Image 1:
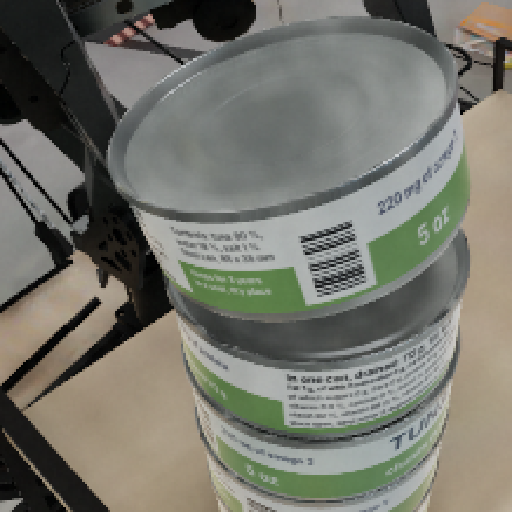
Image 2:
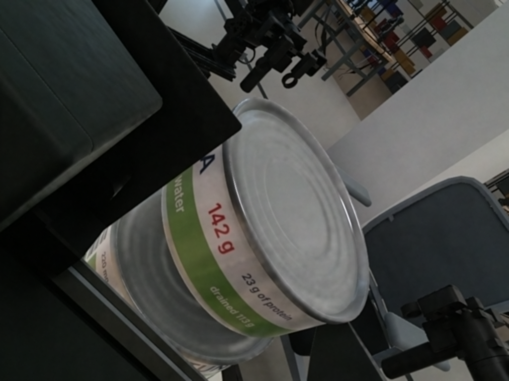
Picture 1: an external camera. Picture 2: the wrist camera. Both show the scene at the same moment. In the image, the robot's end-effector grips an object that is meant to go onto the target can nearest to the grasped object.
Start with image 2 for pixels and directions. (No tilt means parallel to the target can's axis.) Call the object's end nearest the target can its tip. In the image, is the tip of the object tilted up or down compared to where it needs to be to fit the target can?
up
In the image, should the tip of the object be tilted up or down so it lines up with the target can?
down
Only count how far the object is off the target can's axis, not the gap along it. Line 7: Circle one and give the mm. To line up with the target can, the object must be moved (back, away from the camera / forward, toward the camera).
Forward, toward the camera, 4 mm
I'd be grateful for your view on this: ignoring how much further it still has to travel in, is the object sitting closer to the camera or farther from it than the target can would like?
farther
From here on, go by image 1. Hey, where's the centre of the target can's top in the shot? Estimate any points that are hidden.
(315, 247)
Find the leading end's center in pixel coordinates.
(313, 212)
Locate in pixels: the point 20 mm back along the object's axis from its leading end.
(292, 149)
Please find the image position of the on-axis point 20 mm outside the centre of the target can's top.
(312, 189)
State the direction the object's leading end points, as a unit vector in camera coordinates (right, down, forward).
[0.37, 0.68, 0.63]
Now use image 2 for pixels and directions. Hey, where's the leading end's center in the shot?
(239, 233)
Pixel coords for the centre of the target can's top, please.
(211, 256)
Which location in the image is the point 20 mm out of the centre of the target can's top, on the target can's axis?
(240, 233)
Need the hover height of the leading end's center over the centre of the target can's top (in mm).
16
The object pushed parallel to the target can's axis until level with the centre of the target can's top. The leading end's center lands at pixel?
(216, 252)
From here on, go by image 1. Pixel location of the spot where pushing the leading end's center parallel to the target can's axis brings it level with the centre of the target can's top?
(315, 258)
